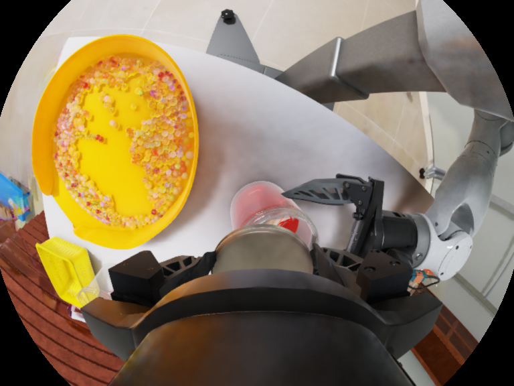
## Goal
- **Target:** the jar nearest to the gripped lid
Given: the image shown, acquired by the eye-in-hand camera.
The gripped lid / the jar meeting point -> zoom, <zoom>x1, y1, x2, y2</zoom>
<zoom>90, 136, 340, 386</zoom>
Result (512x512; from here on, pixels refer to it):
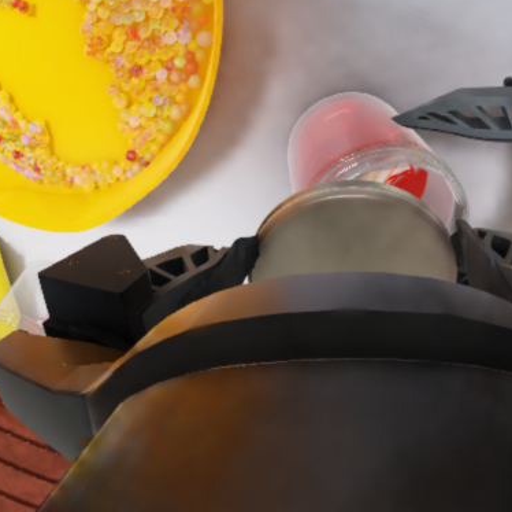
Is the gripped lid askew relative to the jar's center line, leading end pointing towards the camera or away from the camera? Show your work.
Leading end at (352, 273)
10 mm back along its center line: (352, 288)
If it were straight, that would be at (357, 290)
The difference has a component of 3.6 px towards the camera
At about 1.64 px/mm, that's 3.6 / 1.64 = 2.2 mm
Its back end leans asin(2.2 / 10) = 13° that way, so its leading end points away from the camera
=> Away
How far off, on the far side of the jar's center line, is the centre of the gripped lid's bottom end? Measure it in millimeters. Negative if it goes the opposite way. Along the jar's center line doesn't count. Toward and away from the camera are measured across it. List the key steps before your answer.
Leading end at (352, 273), jar at (391, 238)
Gap along the axis ≈ 19.3 mm
Pushed straight on, it lands at (342, 244)
Its miss has a component of 12.2 px towards the camera
Scale that way ≈ 1.58 px/mm
Offset = 12.2 / 1.58 = 7.7 mm
=> -7.7
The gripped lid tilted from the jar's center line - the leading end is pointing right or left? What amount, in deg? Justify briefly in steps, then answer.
Leading end at (352, 273)
10 mm back along its center line: (352, 288)
If it were straight, that would be at (357, 290)
The difference has a component of 3.9 px left
At about 2.54 px/mm, that's 3.9 / 2.54 = 1.5 mm
Its back end leans asin(1.5 / 10) = 9° that way, so its leading end points right
=> Right, 9 deg
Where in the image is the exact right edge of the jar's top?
(469, 203)
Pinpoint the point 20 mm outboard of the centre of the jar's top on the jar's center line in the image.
(405, 267)
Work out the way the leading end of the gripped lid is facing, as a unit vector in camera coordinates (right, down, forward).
[0.02, -0.21, 0.98]
